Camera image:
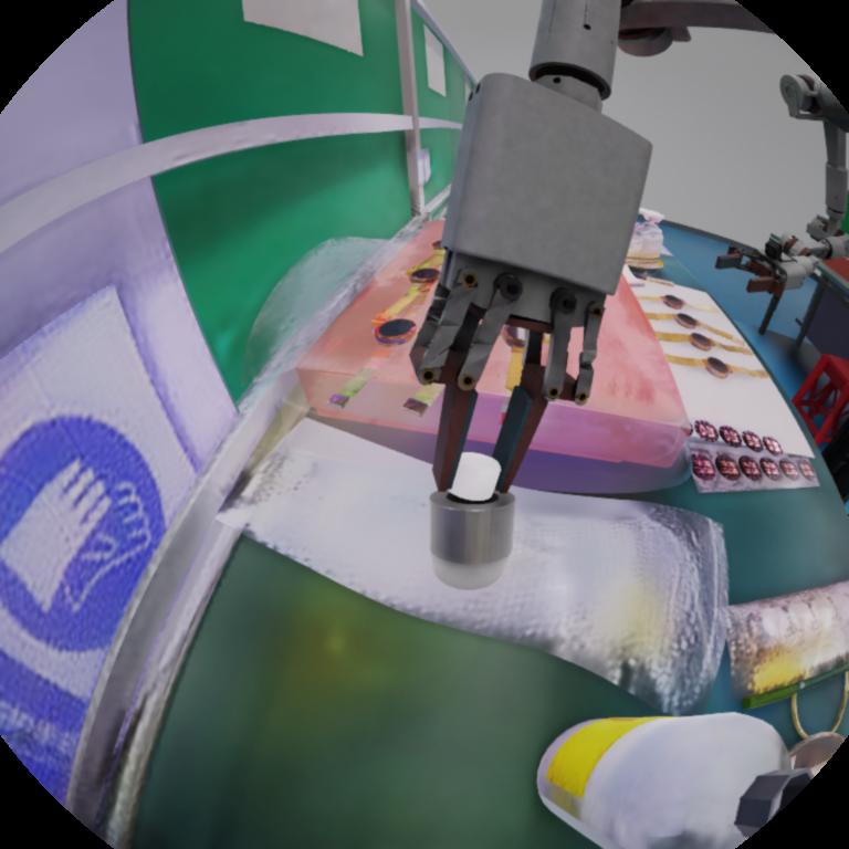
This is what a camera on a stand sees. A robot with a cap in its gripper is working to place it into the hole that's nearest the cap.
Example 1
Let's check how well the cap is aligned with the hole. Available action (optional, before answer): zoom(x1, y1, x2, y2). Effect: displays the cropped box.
zoom(420, 410, 540, 530)
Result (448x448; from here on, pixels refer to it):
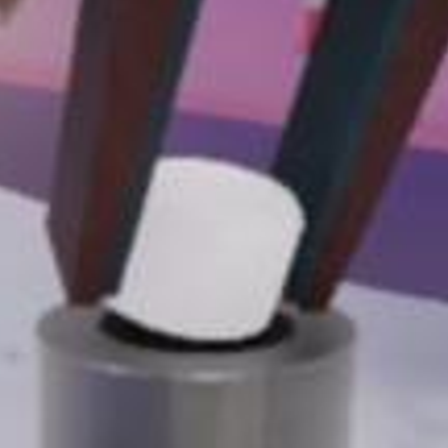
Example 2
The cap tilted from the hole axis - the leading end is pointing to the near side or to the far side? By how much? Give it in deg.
far side, 10 degrees
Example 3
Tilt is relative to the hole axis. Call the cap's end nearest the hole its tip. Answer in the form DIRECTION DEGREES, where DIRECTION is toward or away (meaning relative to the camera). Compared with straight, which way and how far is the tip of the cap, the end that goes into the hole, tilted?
away 10
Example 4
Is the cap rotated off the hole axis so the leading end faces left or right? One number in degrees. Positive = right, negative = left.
-11
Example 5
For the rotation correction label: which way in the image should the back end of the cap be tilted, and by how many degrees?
Left, 11°
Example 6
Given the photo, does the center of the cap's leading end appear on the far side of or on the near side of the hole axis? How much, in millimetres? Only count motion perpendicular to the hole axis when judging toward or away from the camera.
Can't tell exactly from this view: probably between 6.0 mm to the near side and 4.0 mm to the far side. I'd look again from closer, or from another side.
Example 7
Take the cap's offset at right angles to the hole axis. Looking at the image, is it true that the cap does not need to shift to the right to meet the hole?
No
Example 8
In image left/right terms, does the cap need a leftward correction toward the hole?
No
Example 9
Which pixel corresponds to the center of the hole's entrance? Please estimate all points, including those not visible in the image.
(197, 324)
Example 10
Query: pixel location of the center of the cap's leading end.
(184, 296)
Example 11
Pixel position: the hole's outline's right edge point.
(296, 325)
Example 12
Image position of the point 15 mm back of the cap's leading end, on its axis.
(204, 209)
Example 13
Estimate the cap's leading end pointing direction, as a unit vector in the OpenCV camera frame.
[-0.16, 0.95, 0.27]
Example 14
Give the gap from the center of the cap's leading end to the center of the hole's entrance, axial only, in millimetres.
3.8 mm
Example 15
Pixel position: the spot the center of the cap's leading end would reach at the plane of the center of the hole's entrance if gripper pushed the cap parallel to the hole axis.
(184, 320)
